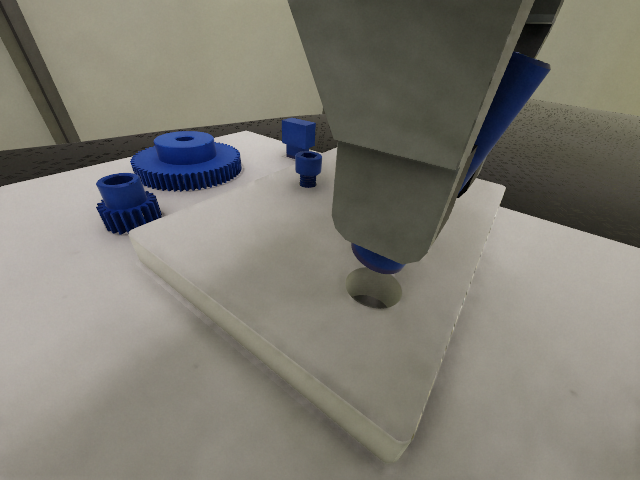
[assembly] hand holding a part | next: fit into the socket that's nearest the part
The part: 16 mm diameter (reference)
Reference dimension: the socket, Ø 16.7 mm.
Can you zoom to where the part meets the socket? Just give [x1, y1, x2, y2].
[300, 180, 430, 310]
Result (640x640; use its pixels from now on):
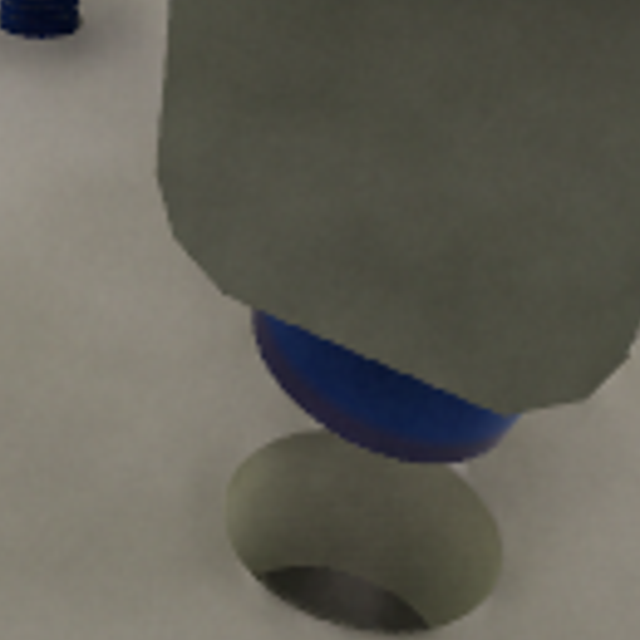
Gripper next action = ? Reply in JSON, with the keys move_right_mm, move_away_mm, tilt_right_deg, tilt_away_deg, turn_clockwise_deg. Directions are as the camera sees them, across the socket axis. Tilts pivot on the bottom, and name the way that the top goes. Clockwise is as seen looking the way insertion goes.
{"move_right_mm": 1.1, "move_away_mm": -1.5, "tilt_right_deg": -13, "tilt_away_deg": 4, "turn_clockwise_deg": 0}
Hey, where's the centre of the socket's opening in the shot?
x=361, y=520
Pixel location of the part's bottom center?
x=382, y=356
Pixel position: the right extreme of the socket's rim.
x=502, y=559
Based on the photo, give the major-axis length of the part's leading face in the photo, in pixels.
287 px
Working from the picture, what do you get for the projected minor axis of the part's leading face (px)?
180 px
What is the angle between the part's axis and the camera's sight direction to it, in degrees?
50.1°
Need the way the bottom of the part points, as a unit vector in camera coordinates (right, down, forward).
[-0.25, 0.69, 0.68]
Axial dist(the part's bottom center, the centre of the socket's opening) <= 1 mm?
No
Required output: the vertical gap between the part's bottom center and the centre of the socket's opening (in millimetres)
11.5 mm
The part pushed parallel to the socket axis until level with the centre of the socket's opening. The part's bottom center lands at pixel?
x=347, y=500
